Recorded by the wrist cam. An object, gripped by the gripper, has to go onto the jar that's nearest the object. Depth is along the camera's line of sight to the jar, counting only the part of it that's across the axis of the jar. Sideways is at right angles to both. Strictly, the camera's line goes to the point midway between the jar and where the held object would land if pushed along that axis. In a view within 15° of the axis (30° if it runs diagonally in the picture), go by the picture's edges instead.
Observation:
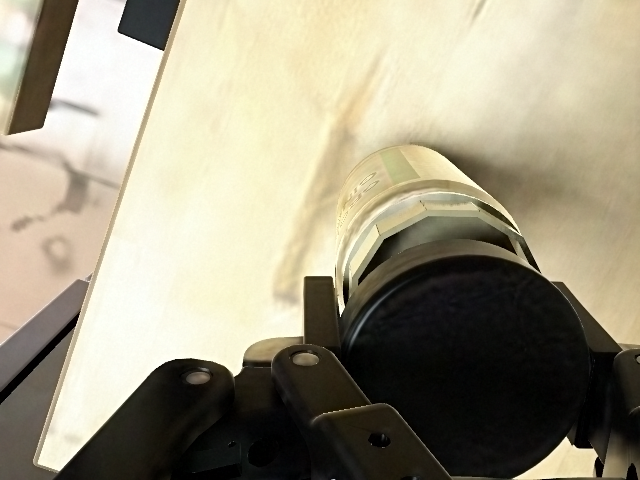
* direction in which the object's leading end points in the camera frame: [-0.03, -0.22, 0.97]
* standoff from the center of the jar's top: 7 mm
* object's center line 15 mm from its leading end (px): [465, 380]

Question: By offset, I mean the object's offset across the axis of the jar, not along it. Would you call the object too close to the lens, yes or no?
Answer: No

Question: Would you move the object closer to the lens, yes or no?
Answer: Yes
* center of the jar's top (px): [446, 304]
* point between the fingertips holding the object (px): [428, 312]

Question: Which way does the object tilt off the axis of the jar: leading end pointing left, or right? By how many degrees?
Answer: left, 2.0°

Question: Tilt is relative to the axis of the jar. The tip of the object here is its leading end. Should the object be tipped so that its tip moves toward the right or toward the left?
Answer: Its tip should move toward the right.
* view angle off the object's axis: 24.9°
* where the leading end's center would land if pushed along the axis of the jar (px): [443, 337]
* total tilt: 2.0°
